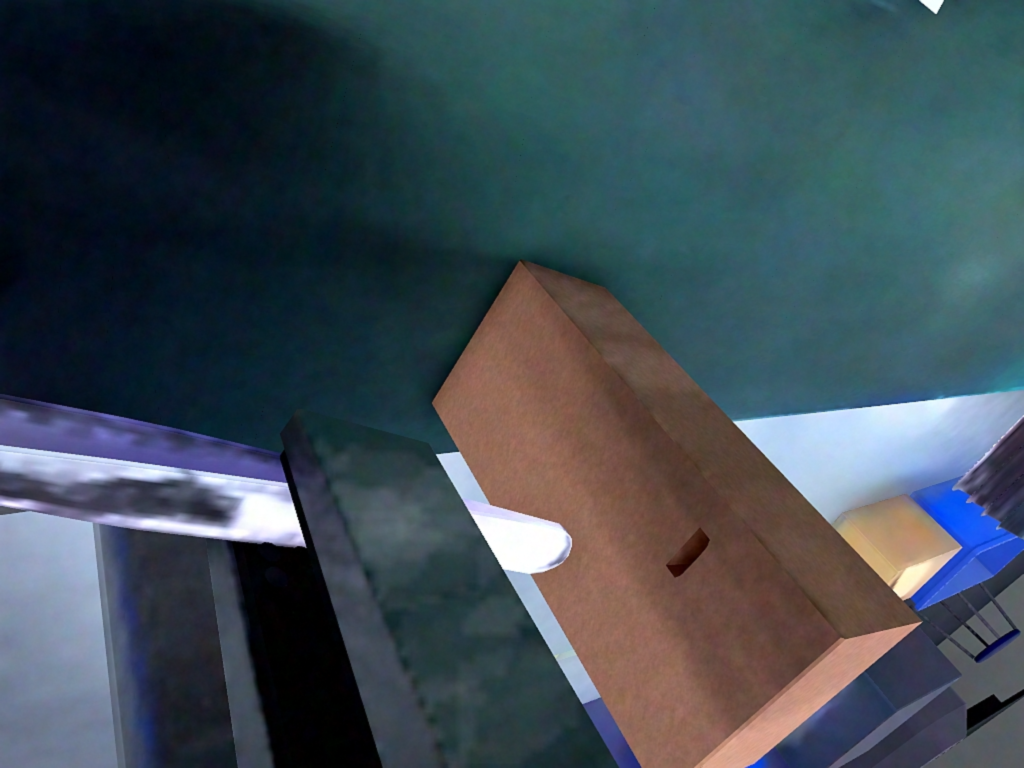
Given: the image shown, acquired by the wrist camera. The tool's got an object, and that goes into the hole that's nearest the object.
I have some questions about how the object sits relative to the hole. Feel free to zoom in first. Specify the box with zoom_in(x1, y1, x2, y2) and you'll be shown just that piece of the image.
zoom_in(460, 380, 800, 720)
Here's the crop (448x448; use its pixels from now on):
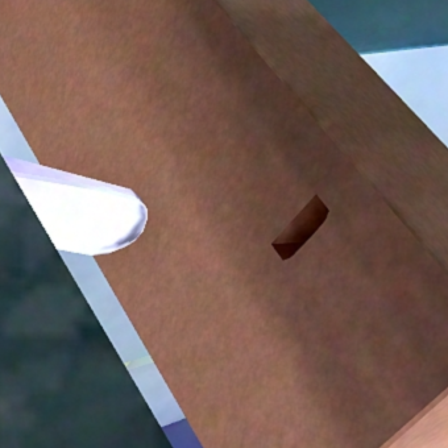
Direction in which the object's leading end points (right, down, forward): [0.72, 0.27, 0.64]
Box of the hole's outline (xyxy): [272, 193, 328, 260]
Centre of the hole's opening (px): (300, 229)
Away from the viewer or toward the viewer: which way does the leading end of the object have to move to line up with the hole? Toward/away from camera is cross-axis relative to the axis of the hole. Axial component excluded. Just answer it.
Toward
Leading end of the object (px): (135, 228)
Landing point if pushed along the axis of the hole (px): (268, 224)
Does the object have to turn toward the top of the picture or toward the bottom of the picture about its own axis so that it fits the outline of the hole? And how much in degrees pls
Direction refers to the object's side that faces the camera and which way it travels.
2° down
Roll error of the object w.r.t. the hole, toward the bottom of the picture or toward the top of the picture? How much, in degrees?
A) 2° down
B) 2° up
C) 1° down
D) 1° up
B
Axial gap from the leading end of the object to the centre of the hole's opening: 29.8 mm
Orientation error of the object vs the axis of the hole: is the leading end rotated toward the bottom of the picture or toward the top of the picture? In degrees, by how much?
8° down
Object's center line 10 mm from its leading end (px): (82, 218)
